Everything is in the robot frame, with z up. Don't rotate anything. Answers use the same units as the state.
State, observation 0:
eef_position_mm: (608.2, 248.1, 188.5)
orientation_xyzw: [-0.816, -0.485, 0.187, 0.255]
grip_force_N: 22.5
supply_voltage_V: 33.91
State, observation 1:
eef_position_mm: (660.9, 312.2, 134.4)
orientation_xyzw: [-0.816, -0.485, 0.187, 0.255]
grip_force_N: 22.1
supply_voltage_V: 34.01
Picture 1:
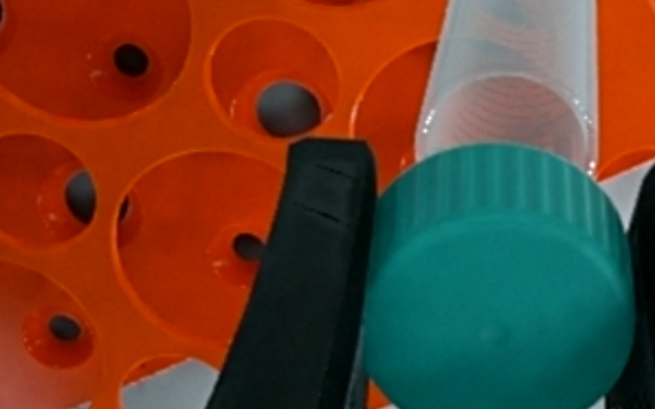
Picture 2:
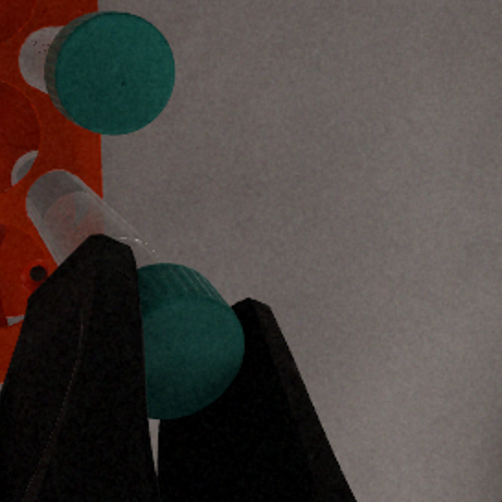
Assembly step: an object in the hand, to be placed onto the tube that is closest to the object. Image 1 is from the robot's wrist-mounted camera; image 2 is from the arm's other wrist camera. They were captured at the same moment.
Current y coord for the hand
312.2
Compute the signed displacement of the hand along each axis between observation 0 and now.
(52.7, 64.1, -54.1)
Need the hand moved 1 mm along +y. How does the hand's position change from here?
(0.0, 1.0, 0.0)
